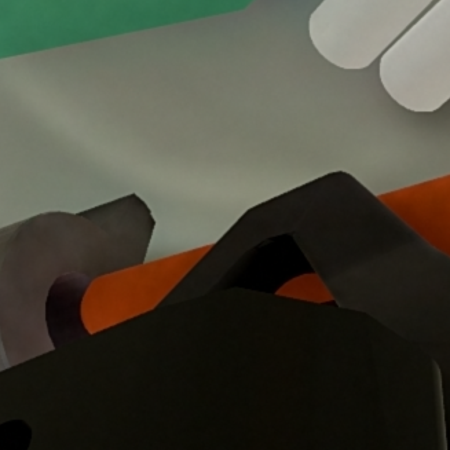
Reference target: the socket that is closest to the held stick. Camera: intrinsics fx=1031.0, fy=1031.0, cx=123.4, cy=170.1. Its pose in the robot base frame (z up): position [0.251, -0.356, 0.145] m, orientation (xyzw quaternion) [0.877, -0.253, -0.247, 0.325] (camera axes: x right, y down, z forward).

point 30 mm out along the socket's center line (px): [253, 274]
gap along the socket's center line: 1.3 mm
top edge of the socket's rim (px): [68, 271]
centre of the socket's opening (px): [80, 320]

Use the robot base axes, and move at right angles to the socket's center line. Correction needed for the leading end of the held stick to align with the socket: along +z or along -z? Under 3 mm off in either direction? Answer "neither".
neither
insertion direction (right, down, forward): [-0.75, 0.28, 0.60]
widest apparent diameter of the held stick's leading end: 61 px
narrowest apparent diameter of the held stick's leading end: 40 px
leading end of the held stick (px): [96, 314]
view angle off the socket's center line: 48°
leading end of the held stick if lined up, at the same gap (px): [87, 318]

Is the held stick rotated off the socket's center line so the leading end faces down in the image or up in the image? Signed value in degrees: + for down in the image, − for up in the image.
-1
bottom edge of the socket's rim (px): [93, 370]

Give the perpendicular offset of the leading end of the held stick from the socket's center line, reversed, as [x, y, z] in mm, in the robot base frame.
[0.0, 1.3, 1.9]
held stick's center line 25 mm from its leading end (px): [237, 278]

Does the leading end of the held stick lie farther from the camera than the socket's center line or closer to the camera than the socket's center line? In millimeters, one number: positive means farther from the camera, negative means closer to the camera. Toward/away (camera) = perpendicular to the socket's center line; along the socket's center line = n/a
2.2

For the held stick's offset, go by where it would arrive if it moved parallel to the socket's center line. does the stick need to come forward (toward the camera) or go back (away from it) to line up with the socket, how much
forward, 2.2 mm

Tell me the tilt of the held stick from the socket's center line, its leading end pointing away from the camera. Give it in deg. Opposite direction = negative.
1
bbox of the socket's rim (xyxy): [45, 271, 114, 370]

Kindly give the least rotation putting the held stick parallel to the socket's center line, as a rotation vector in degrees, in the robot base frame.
[0, 1, 0]

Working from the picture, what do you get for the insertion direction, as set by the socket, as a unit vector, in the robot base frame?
[-1.00, 0.00, 0.00]
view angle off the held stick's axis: 48°
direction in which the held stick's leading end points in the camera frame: [-0.74, 0.27, 0.61]
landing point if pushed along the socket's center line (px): [90, 315]
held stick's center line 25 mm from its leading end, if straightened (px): [238, 275]
